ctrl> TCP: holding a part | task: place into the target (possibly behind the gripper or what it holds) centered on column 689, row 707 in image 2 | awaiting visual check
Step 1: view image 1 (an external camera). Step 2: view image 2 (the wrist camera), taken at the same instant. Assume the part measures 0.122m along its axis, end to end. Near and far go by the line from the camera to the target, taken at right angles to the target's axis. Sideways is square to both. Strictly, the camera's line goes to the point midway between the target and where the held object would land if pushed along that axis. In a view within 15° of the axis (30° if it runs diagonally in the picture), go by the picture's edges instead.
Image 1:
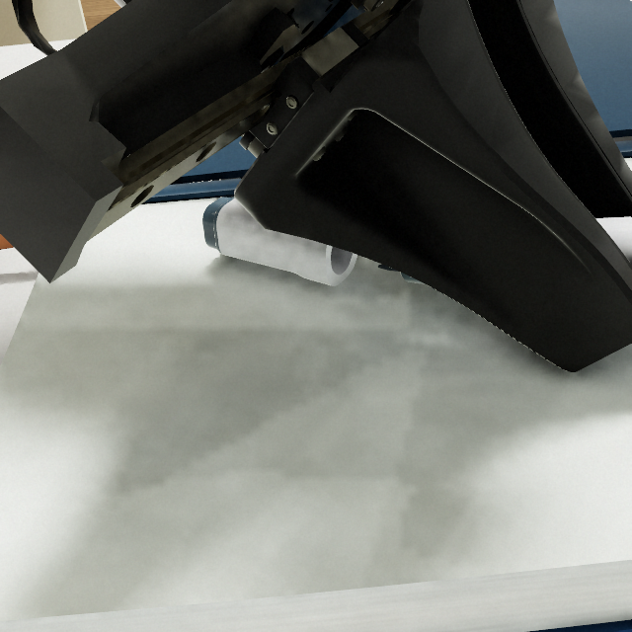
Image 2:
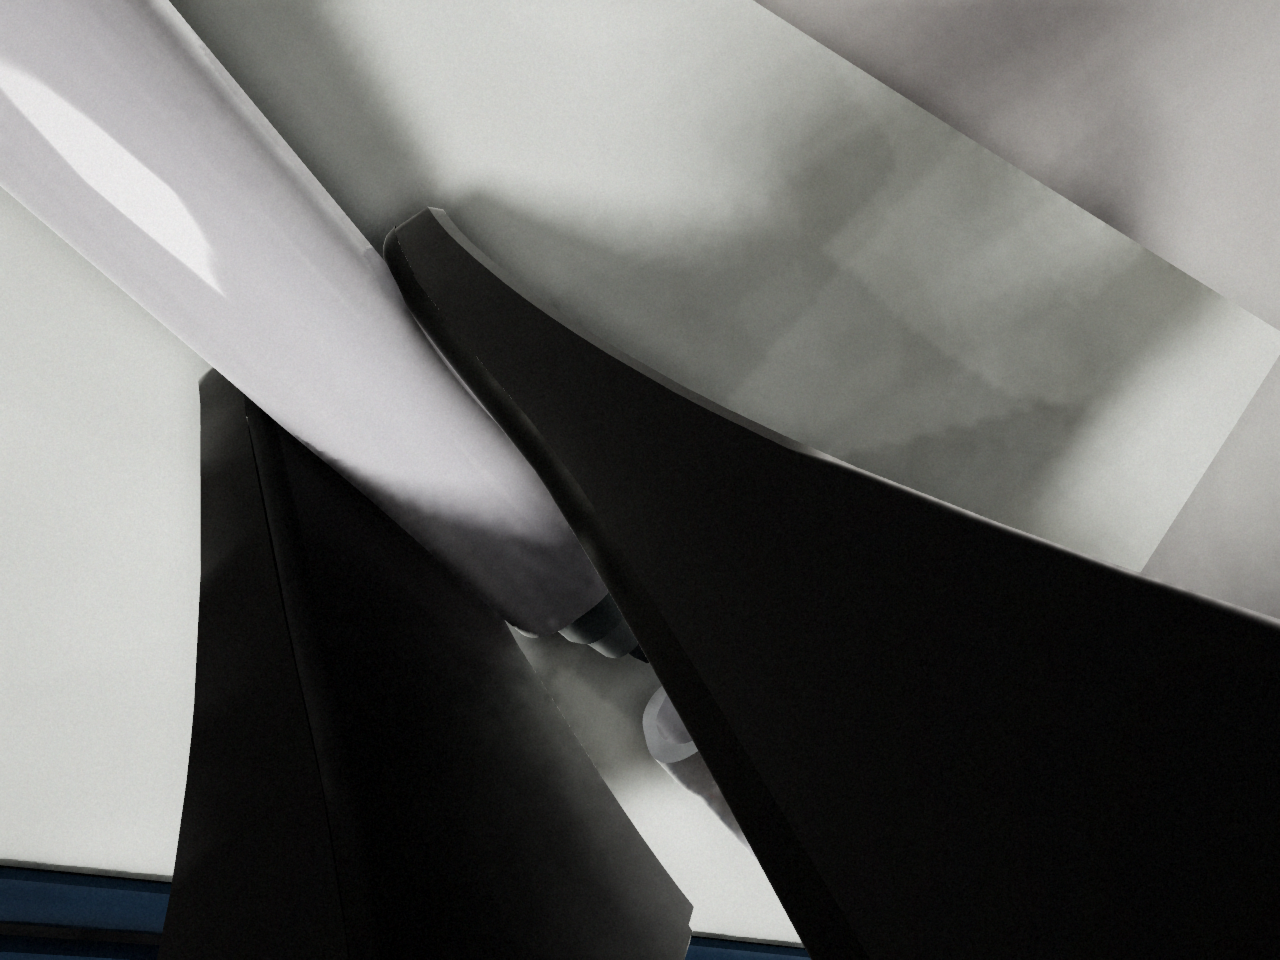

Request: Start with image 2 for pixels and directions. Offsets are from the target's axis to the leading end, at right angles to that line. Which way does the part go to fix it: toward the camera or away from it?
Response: Toward the camera, 3 mm.

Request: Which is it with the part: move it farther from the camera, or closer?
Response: Move it closer to the camera, 3 mm.

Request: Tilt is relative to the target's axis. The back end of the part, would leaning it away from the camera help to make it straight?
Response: Yes

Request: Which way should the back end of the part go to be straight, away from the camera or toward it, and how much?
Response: Away from the camera, 15 degrees.

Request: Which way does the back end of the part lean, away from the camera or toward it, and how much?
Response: Toward the camera, 15 degrees.
